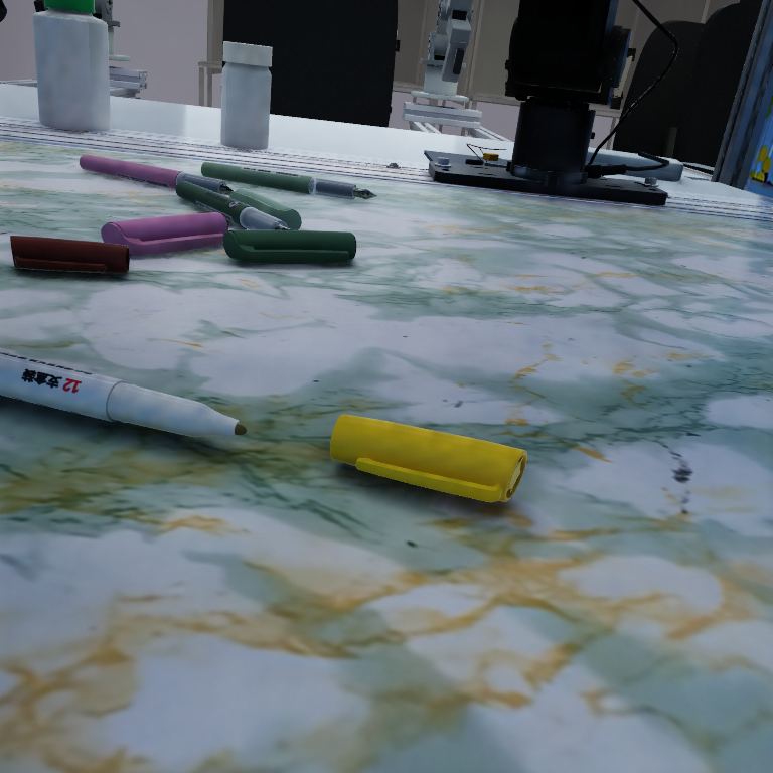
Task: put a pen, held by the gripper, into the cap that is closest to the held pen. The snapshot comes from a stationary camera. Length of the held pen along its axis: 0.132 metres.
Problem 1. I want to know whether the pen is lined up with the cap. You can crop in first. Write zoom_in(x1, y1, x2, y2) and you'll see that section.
zoom_in(70, 270, 370, 570)
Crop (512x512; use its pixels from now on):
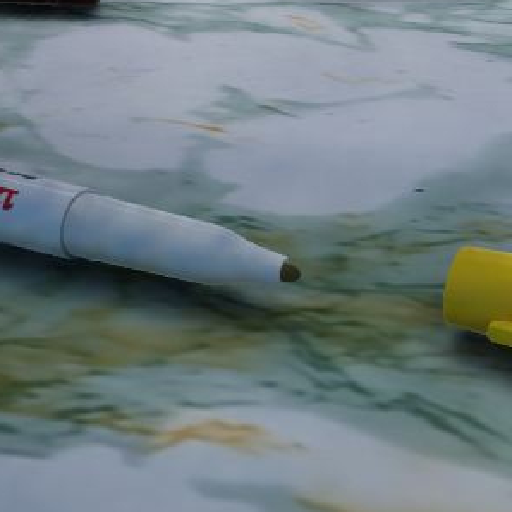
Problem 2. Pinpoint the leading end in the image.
(300, 275)
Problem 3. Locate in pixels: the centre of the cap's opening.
(456, 284)
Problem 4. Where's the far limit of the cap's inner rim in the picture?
(464, 287)
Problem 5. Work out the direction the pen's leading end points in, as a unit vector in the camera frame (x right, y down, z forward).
[0.96, 0.20, -0.21]
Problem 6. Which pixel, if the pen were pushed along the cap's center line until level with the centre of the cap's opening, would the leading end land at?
(440, 307)
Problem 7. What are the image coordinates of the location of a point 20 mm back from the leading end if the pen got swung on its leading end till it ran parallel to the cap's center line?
(164, 244)
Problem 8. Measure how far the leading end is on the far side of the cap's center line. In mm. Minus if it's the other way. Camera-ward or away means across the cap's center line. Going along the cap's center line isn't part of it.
-4.8
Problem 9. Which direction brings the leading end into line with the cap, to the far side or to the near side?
far side
